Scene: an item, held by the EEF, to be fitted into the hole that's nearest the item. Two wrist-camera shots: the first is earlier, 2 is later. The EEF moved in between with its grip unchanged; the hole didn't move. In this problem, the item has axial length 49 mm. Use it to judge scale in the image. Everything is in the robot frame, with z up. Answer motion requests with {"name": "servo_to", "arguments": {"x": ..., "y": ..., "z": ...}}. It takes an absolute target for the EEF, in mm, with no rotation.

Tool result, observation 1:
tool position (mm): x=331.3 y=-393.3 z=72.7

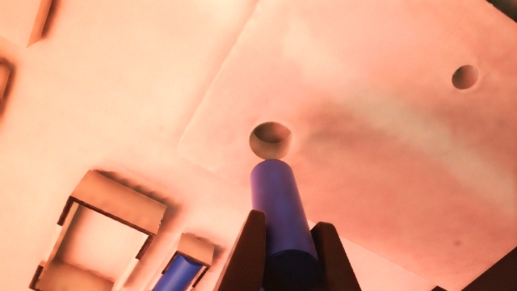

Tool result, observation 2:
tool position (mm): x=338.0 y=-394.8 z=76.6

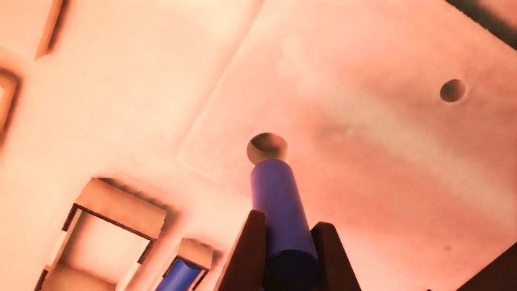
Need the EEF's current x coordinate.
338.0

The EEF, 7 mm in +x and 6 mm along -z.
{"name": "servo_to", "arguments": {"x": 345.0, "y": -394.8, "z": 70.6}}
